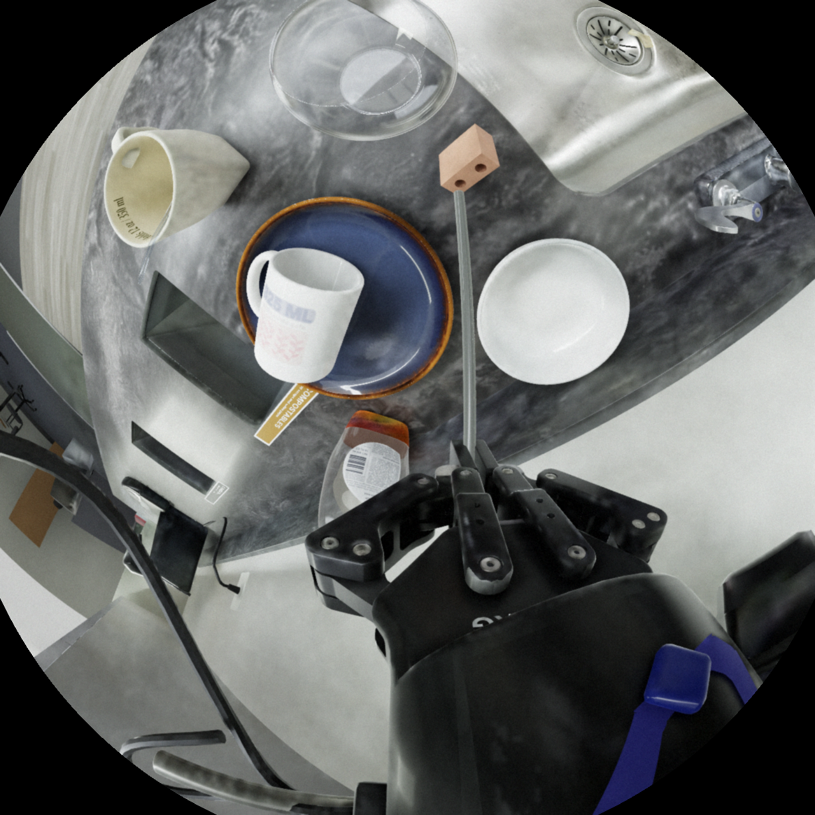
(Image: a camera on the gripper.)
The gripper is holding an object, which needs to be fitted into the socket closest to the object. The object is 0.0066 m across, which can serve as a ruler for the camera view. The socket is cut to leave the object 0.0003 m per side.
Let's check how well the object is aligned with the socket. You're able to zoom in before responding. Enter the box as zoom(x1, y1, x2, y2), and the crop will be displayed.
zoom(420, 160, 520, 260)
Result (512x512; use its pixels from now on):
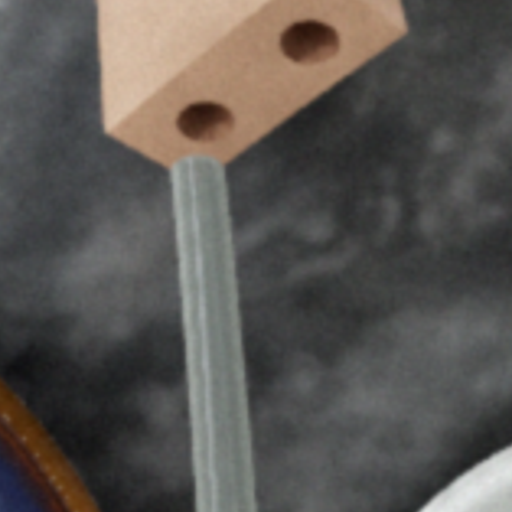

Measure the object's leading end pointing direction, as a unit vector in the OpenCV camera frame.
[0.00, -1.00, 0.02]

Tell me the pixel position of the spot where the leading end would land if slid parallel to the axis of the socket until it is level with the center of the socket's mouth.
(196, 155)

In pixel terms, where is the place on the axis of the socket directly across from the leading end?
(207, 138)

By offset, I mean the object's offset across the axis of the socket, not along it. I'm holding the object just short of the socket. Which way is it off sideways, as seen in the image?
Left.

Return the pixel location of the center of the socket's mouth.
(205, 122)

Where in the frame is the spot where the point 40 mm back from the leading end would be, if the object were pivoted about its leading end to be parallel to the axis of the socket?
(217, 403)

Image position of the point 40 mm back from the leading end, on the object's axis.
(220, 423)

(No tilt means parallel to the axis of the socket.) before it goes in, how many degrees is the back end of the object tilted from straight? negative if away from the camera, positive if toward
-6°

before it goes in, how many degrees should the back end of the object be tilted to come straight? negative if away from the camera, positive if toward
+6°

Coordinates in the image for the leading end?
(197, 171)

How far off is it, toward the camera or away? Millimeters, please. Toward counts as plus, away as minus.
-5.9 mm

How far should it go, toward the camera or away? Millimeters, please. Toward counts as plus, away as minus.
+5.9 mm

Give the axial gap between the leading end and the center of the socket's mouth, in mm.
3.2 mm

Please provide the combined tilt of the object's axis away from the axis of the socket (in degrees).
6°
